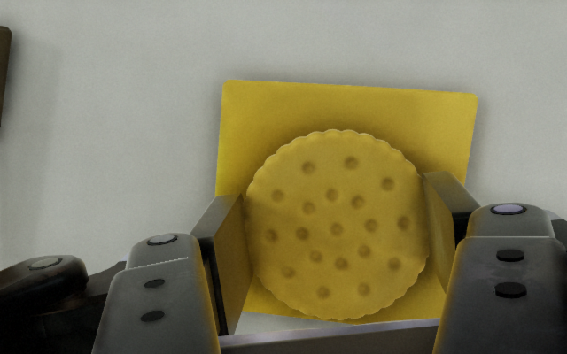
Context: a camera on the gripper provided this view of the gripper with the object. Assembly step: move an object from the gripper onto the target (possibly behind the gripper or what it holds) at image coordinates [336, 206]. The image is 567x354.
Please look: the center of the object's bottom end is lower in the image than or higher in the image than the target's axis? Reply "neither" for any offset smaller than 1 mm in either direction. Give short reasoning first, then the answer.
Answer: Leading end at (336, 224), target at (336, 206)
Gap along the axis ≈ 8.1 mm
Pushed straight on, it lands at (336, 217)
Its miss has a component of 11.1 px down in the image
Scale that way ≈ 3.72 px/mm
Offset = 11.1 / 3.72 = 3.0 mm
Answer: lower

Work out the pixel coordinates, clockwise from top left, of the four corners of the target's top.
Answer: (221, 72), (479, 93), (446, 336), (206, 308)

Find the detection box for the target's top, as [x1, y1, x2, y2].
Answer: [206, 72, 479, 336]

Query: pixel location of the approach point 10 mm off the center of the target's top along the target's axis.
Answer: (336, 214)

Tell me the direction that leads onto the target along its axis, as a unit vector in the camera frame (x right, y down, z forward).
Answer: [0.08, -0.15, 0.99]

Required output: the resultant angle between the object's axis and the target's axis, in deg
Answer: 4 degrees

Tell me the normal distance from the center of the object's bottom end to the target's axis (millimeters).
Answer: 3.0 mm
